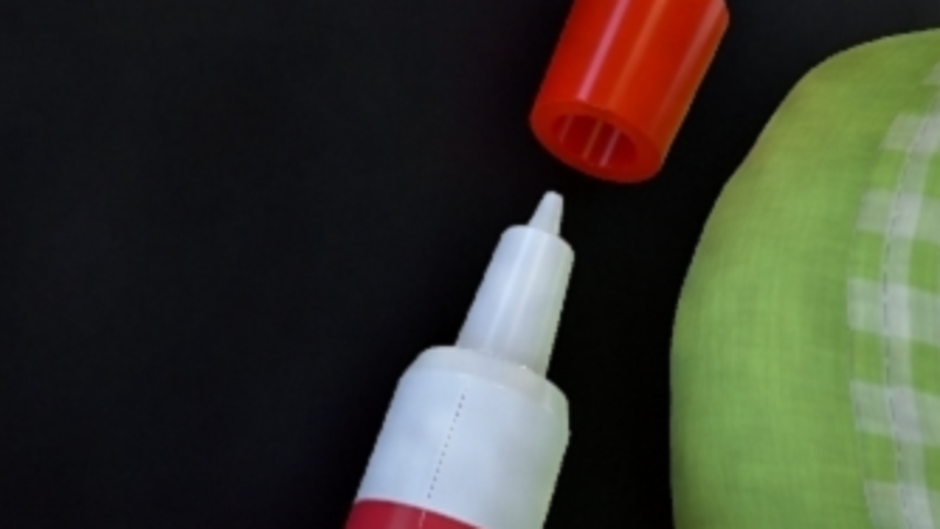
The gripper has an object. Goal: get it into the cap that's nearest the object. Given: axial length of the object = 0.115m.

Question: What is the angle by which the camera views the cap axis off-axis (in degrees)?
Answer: 61°
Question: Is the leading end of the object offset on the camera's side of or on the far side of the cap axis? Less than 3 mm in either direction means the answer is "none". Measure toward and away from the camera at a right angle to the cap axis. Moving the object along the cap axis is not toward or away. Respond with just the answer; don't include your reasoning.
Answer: none
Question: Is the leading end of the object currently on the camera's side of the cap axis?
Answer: Yes
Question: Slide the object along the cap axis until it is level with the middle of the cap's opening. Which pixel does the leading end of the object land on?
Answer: [583, 130]
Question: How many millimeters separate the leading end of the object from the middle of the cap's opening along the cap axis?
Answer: 9.0 mm
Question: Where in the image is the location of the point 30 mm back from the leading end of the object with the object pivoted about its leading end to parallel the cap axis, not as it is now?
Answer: [445, 445]
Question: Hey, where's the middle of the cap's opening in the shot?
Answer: [594, 142]
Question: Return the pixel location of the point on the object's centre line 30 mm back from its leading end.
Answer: [468, 455]
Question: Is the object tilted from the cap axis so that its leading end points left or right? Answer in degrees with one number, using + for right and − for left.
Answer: -5
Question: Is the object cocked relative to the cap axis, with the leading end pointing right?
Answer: No
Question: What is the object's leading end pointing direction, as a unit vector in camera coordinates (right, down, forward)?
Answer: [0.29, -0.80, 0.52]
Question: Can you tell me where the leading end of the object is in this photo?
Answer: [554, 195]
